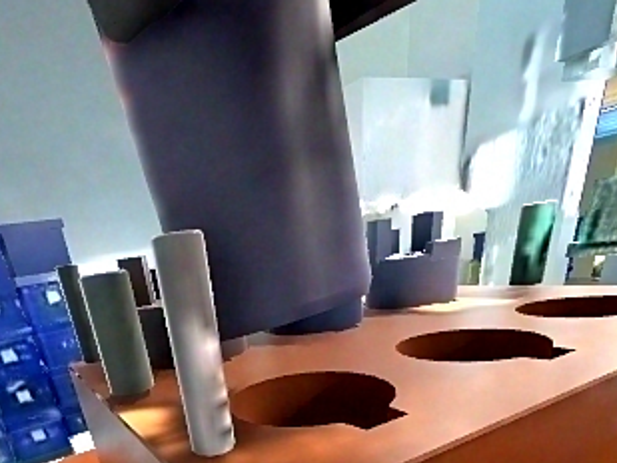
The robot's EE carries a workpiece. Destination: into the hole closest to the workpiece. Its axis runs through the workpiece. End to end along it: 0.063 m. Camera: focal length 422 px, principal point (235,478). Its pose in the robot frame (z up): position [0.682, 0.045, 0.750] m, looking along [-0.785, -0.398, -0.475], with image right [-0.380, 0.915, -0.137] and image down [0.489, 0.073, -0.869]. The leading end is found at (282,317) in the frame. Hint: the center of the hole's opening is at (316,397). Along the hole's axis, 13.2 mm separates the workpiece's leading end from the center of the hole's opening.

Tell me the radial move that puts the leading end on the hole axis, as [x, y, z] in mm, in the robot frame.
[1.6, 5.4, 0.0]

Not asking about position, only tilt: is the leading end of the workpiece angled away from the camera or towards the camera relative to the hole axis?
towards

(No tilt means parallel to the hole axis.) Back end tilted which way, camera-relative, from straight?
Away from the camera.

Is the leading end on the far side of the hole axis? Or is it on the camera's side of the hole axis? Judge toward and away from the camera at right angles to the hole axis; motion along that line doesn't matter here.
far side

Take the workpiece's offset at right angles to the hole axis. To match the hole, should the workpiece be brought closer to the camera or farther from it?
Closer

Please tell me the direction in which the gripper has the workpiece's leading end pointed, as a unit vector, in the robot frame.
[0.02, 0.18, -0.98]

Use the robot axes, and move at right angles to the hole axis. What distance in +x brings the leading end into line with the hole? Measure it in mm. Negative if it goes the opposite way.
+1.6

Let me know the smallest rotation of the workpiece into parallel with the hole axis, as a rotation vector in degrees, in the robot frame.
[-10, 1, 0]

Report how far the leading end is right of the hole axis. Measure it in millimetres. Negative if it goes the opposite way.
-4.8

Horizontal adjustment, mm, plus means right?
4.8 mm

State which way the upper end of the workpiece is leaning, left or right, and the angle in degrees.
Left, 9 degrees

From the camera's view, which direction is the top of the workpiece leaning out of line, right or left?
Left

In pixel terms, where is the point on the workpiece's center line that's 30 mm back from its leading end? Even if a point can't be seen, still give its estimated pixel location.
(229,97)

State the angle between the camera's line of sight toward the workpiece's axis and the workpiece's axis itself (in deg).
86°

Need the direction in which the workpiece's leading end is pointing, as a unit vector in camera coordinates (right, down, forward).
[0.29, 0.88, 0.38]

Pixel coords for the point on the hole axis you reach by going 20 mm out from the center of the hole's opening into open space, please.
(310,269)

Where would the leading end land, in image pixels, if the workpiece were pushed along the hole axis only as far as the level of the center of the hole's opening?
(288,394)

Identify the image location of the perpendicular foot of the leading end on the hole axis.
(312,316)
